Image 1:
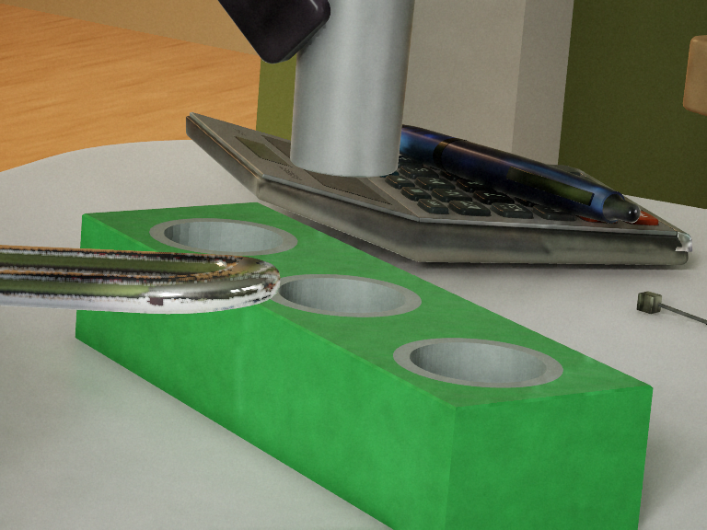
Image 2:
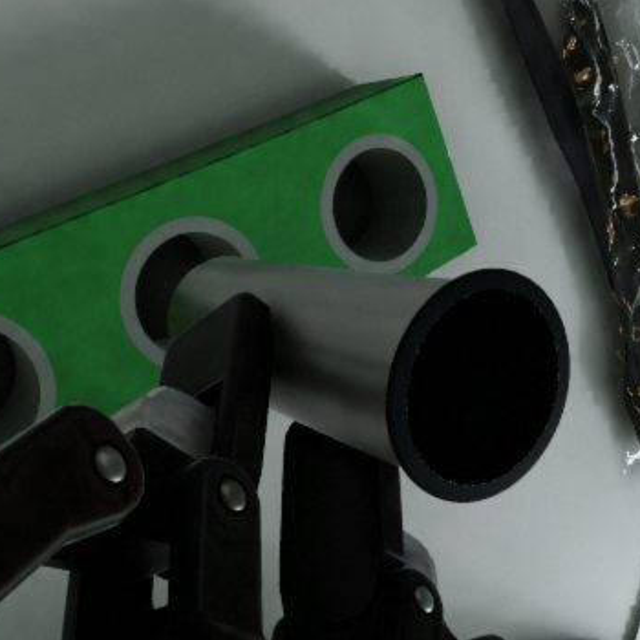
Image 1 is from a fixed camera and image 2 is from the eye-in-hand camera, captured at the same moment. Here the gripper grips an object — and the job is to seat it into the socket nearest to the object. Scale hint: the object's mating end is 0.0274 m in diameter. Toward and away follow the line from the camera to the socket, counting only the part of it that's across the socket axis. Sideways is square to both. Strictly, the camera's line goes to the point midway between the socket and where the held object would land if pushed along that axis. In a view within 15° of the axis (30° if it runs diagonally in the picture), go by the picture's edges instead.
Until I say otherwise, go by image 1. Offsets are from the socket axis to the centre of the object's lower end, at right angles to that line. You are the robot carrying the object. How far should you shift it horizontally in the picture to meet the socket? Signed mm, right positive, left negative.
+2.2 mm
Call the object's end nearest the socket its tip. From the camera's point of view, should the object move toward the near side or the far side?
Toward the near side.
